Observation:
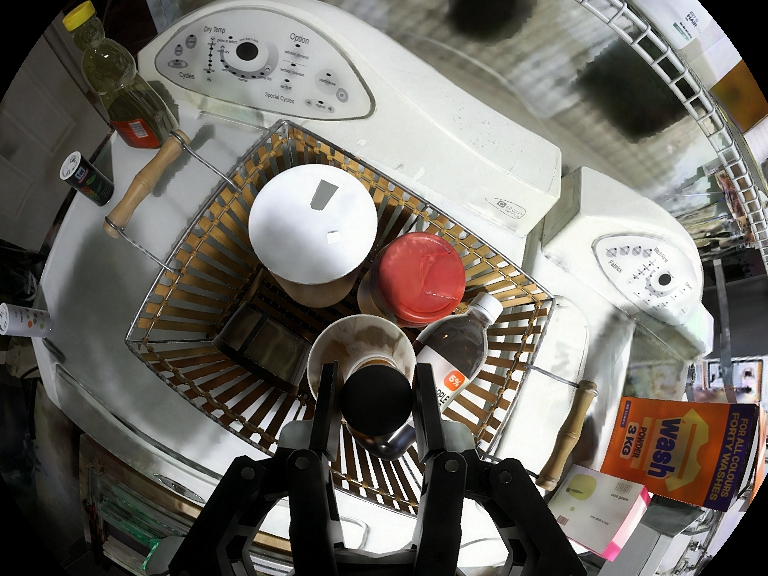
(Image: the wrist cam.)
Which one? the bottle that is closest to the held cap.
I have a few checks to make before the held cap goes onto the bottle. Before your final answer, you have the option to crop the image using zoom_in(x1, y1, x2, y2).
zoom_in(320, 330, 440, 450)
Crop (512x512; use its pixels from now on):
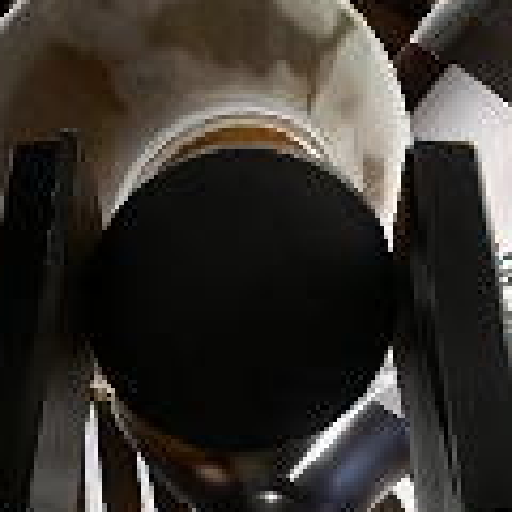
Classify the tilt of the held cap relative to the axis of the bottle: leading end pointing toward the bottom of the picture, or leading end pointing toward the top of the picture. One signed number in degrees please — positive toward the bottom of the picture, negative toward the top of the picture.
4.3
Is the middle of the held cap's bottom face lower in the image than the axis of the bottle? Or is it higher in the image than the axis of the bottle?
lower
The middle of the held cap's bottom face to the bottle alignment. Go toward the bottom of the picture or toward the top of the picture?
up
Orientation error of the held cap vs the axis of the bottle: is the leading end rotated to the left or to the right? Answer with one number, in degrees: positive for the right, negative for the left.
12.8
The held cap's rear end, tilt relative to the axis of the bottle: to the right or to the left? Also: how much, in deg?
12.8° left
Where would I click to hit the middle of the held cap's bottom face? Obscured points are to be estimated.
(247, 285)
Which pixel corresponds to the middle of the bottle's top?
(242, 232)
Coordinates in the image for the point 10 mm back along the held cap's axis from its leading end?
(243, 297)
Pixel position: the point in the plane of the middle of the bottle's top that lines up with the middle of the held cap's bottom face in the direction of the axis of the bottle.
(238, 276)
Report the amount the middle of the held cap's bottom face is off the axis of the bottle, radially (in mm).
4.7
